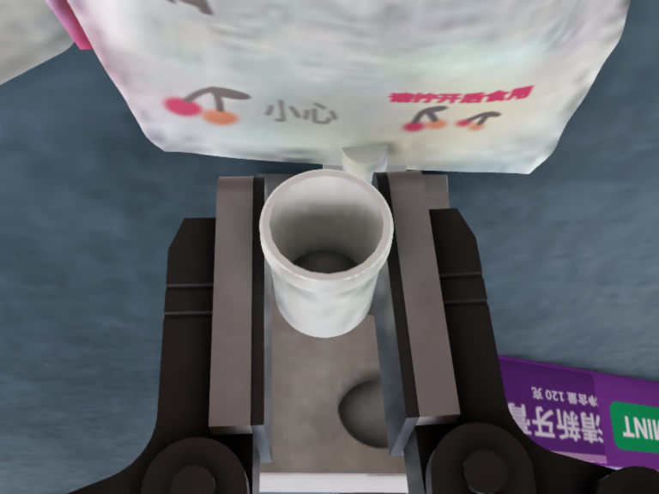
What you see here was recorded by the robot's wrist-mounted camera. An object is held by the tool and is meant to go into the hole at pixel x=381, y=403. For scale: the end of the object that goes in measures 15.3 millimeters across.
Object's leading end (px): (323, 296)
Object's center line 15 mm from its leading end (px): (325, 248)
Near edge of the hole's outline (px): (377, 447)
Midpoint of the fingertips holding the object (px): (321, 243)
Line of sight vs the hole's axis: 17°
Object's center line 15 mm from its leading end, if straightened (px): (323, 250)
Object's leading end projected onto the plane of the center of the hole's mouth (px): (325, 397)
